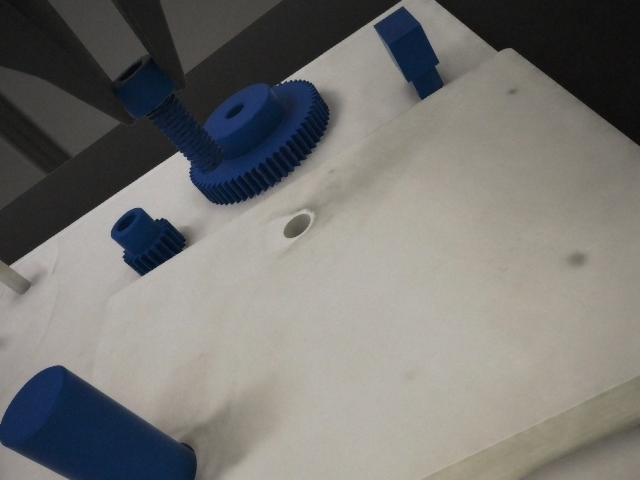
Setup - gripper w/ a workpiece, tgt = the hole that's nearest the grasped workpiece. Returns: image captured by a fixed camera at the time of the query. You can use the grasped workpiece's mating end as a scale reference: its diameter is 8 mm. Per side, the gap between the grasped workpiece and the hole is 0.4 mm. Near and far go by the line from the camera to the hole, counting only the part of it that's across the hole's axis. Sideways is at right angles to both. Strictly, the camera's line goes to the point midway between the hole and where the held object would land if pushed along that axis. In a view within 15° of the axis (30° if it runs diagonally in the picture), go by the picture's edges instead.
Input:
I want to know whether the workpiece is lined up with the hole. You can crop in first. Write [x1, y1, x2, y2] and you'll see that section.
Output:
[90, 50, 410, 370]
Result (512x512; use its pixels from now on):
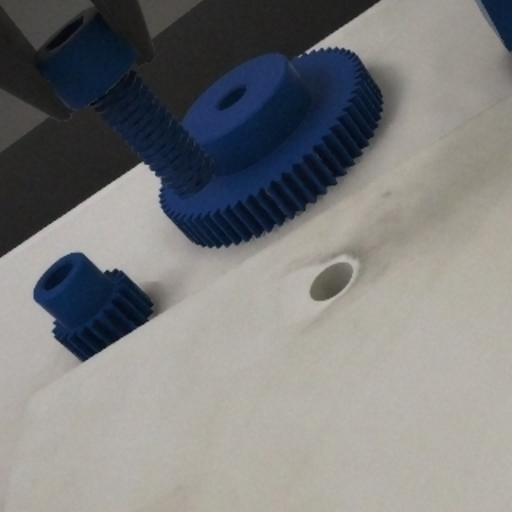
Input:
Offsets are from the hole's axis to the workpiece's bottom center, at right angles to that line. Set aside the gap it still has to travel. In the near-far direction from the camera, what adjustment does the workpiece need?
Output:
Move it farther from the camera.
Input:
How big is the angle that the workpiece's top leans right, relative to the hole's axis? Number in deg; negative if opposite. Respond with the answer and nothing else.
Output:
-1
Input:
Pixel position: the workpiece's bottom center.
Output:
(196, 180)
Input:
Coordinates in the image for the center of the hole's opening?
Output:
(330, 280)
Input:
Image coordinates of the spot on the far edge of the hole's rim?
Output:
(321, 270)
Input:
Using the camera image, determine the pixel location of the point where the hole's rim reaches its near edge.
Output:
(340, 291)
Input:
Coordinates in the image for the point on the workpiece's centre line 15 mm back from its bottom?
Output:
(128, 106)
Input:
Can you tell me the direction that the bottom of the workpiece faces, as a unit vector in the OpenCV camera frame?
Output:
[0.54, 0.63, 0.55]
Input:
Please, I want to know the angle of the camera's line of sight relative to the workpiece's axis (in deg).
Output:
69°
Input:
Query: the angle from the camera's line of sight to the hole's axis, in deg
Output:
58°
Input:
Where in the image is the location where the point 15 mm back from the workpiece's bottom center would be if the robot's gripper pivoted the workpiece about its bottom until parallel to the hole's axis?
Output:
(130, 106)
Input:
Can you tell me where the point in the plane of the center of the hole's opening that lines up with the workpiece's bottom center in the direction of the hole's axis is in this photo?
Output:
(312, 312)
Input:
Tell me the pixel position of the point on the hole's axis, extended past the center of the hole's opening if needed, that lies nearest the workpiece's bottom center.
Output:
(219, 148)
